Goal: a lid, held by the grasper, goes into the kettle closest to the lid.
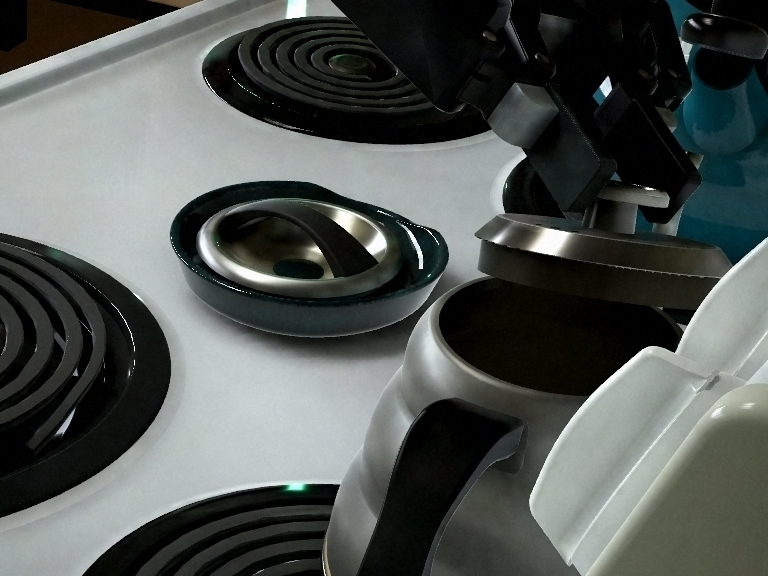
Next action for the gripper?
Swing the lid's tail end 21.9 degrees toward the viewer, pivoting on its leading end. Move the lid 10 mm to the left and 7 mm away from the viewer. Then guide it straight in.
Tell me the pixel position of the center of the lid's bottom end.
(599, 286)
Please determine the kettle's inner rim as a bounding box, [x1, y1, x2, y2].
[438, 275, 680, 397]
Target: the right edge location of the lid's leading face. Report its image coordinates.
(724, 305)
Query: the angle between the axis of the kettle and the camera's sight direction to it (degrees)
61.0 degrees
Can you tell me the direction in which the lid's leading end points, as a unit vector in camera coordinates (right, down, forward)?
[-0.14, 0.98, 0.11]
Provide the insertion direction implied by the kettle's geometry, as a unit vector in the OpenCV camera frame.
[-0.10, 0.87, 0.47]
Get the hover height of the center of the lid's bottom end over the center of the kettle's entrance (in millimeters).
23 mm
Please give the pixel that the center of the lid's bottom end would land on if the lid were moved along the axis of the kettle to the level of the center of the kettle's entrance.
(588, 348)
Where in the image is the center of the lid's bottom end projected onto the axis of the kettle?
(570, 271)
